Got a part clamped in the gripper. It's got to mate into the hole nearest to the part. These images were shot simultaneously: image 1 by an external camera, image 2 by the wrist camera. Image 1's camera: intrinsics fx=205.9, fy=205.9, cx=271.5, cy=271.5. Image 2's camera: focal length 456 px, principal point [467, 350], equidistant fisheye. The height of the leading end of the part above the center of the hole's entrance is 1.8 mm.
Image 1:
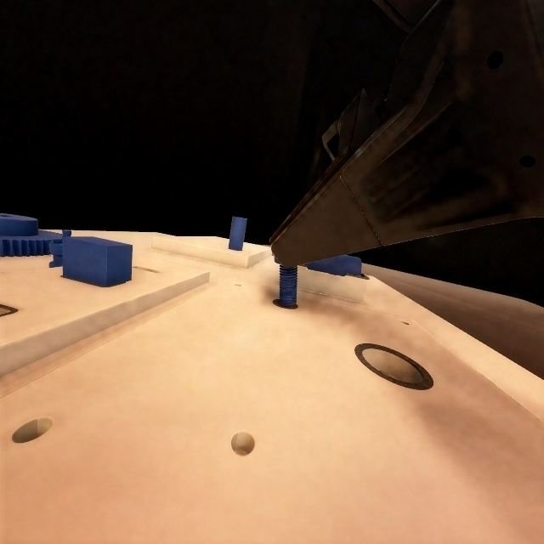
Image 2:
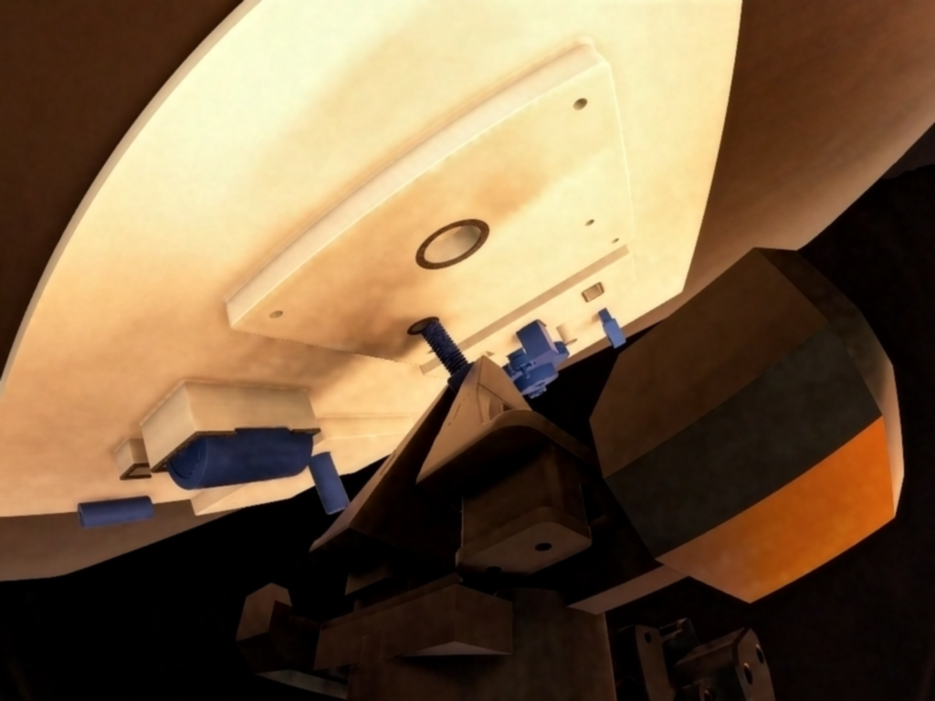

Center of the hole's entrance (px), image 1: [285, 303]
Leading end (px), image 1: [287, 302]
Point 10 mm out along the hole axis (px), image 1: [289, 284]
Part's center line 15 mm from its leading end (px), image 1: [288, 272]
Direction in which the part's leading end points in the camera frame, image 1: [0.00, 0.96, 0.29]
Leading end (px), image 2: [429, 326]
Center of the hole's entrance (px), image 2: [423, 326]
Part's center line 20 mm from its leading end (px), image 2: [461, 371]
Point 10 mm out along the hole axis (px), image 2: [434, 349]
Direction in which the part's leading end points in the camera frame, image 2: [-0.57, -0.80, 0.16]
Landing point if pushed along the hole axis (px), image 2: [427, 322]
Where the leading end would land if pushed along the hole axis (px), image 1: [287, 306]

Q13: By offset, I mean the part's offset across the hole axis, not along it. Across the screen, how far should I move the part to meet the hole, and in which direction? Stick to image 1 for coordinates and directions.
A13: 1.1 mm to the left

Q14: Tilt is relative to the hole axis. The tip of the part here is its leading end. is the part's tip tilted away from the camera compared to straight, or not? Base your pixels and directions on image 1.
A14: yes

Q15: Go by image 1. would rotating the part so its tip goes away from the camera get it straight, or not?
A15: no

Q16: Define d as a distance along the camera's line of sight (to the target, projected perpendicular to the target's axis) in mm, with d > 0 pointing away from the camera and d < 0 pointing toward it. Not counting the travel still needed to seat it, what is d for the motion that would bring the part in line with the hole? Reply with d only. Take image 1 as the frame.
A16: 2.6

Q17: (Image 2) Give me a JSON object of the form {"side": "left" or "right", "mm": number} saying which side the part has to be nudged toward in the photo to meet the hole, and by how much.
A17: {"side": "left", "mm": 2.0}

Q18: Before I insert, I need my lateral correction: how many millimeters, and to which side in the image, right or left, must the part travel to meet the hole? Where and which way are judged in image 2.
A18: 2.0 mm, left
